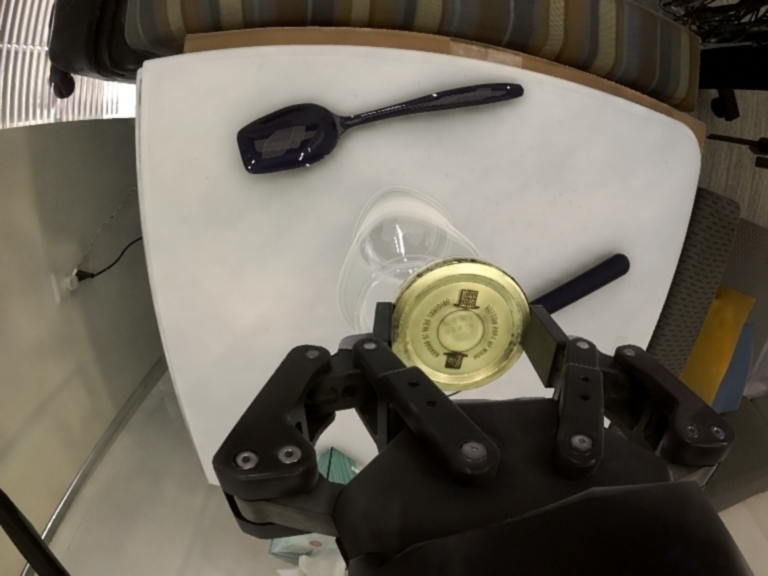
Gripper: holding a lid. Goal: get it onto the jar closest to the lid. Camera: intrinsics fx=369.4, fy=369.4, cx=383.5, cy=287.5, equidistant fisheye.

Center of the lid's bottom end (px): (458,322)
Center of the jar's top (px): (416,324)
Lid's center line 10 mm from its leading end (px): (461,331)
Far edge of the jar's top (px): (429,371)
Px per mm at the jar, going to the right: 2.1
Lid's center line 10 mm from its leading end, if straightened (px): (462,332)
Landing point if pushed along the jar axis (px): (456,315)
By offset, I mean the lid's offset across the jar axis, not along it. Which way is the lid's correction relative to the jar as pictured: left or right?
Left
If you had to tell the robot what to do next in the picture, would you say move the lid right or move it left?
I'd say move it left.
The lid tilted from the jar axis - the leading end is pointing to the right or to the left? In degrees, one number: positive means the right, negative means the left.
1
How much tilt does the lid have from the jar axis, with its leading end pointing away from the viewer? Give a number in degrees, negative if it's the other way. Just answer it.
3
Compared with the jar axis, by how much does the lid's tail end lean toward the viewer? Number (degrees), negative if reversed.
3
